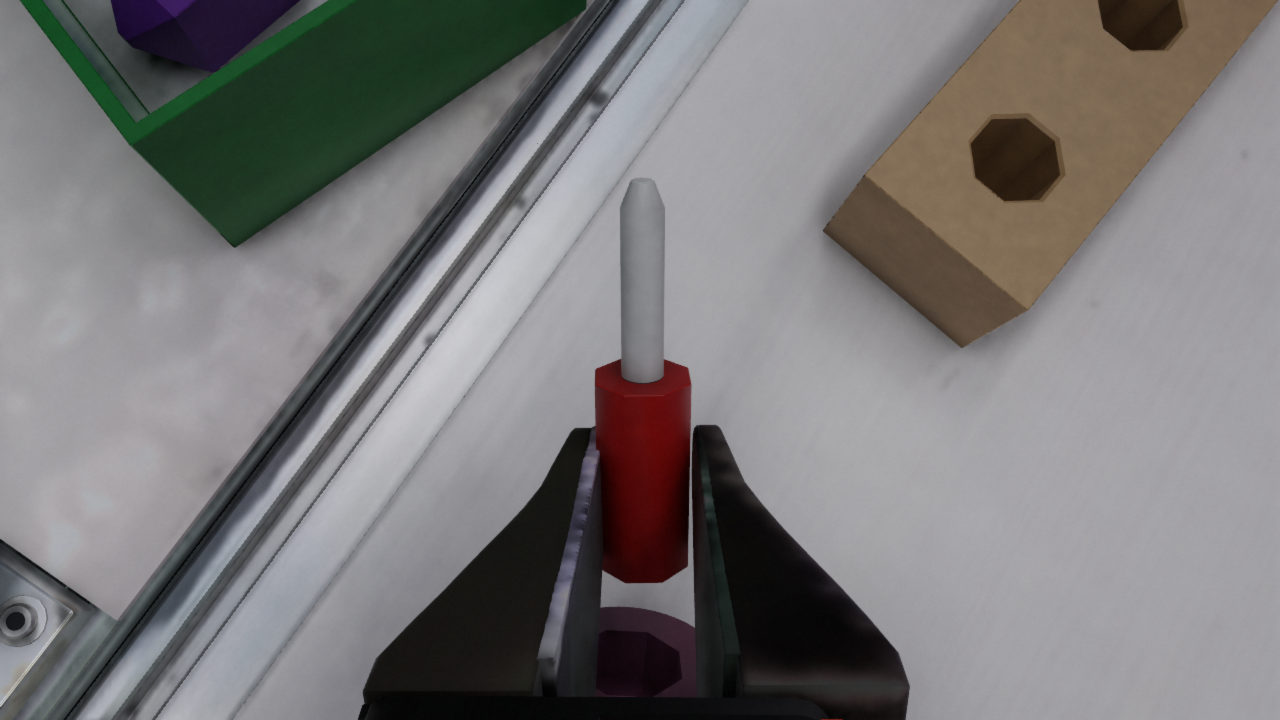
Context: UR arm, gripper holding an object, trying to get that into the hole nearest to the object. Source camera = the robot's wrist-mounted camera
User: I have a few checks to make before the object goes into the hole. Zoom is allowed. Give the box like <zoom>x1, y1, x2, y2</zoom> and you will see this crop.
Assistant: <zoom>370, 140, 950, 720</zoom>
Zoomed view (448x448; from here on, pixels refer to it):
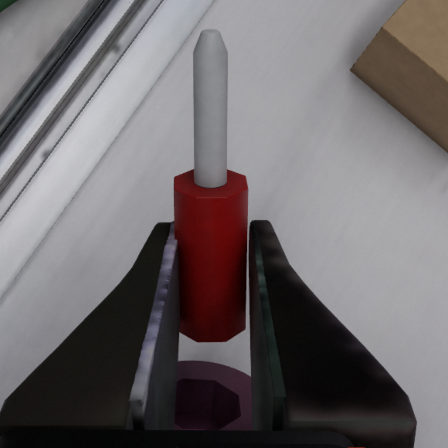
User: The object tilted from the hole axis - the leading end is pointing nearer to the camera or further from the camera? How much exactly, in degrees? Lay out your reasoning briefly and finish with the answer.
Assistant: If it were straight, the object would be seen about 60° from end-on
It's seen about 56° from end-on
Its back end leans 60 - 56 = 4° nearer to the camera, so its leading end points further from the camera
=> 4° further
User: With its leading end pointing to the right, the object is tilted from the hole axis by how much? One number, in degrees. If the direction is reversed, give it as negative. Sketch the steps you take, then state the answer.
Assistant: Leading end at (210, 322)
50 mm back along its center line: (210, 146)
If it were straight, that would be at (228, 142)
The difference has a component of 17.7 px to the left
At about 4.13 px/mm, that's 17.7 / 4.13 = 4.3 mm
Its back end leans asin(4.3 / 50) = 5° that way, so its leading end points to the right
=> 5
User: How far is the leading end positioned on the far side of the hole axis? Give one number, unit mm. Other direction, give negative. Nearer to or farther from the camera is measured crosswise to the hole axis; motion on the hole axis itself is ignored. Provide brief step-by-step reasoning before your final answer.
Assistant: Leading end at (210, 322), hole at (199, 403)
Gap along the axis ≈ 28.0 mm
Pushed straight in, it lands at (201, 411)
Its miss has a component of 8.3 px nearer to the camera
Scale that way ≈ 2.2 px/mm
Offset = 8.3 / 2.2 = 3.8 mm
=> -3.8
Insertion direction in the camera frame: [-0.09, 0.94, 0.32]
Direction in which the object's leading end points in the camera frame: [0.00, 0.92, 0.38]
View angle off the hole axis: 54°
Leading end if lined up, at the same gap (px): (208, 315)
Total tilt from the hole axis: 6°
